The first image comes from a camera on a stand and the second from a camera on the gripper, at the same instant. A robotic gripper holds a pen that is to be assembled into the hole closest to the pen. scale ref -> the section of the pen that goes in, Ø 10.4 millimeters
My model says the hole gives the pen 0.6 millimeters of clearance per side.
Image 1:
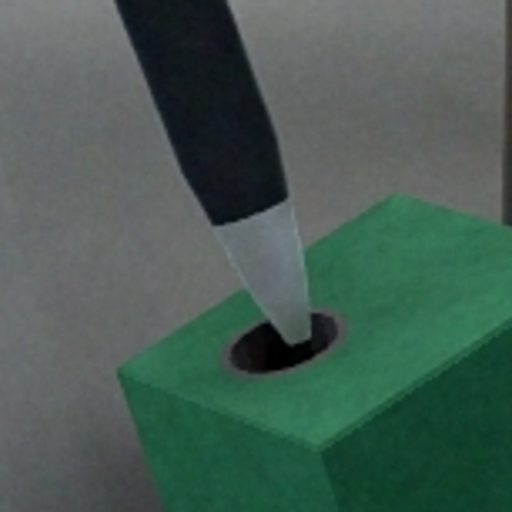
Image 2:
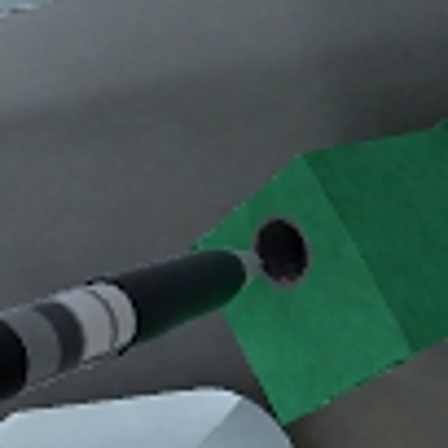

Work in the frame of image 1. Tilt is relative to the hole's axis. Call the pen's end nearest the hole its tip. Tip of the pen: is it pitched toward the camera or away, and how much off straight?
Toward, 17°
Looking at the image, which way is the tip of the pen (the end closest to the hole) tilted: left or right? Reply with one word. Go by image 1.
right
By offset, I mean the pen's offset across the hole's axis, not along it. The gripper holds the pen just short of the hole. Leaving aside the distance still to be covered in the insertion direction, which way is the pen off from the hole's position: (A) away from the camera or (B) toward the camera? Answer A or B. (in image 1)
B
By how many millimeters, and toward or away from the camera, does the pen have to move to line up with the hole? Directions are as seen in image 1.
4.6 mm away from the camera.
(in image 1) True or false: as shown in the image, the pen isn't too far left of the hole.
True
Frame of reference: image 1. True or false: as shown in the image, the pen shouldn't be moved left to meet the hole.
False
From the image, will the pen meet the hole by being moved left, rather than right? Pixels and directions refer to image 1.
Yes
